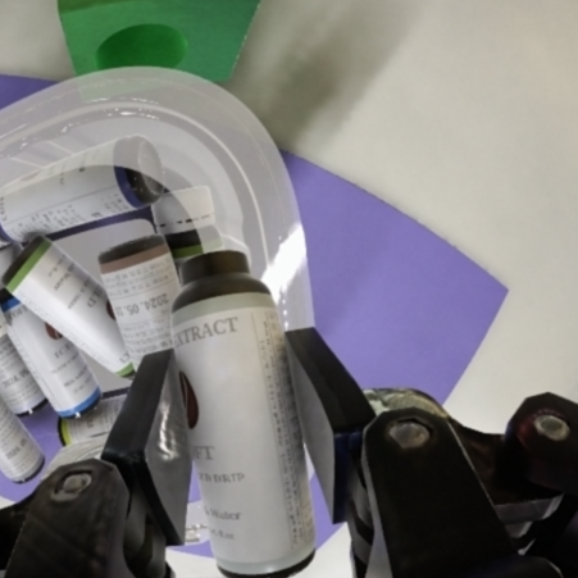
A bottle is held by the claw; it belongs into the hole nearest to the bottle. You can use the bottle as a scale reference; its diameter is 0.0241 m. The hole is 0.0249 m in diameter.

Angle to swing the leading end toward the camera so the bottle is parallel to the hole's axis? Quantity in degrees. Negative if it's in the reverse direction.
14.1

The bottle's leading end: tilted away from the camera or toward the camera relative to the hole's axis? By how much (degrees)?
away, 14.1°

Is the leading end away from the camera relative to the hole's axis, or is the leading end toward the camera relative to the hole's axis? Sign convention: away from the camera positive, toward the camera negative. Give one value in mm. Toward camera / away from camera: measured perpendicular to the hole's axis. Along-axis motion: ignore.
2.3

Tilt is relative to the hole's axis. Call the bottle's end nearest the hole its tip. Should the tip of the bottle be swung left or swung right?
It should be swung left.

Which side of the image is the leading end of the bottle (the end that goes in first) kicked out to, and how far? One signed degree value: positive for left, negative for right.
-2.2°

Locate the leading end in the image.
(213, 264)

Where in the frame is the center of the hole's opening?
(141, 55)

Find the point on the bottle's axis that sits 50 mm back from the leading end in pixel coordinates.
(253, 482)

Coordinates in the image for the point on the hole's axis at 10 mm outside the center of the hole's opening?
(147, 81)

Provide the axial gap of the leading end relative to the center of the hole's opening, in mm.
61.7 mm

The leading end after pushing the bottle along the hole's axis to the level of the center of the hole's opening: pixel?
(159, 55)

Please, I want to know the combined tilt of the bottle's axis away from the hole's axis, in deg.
14.2°
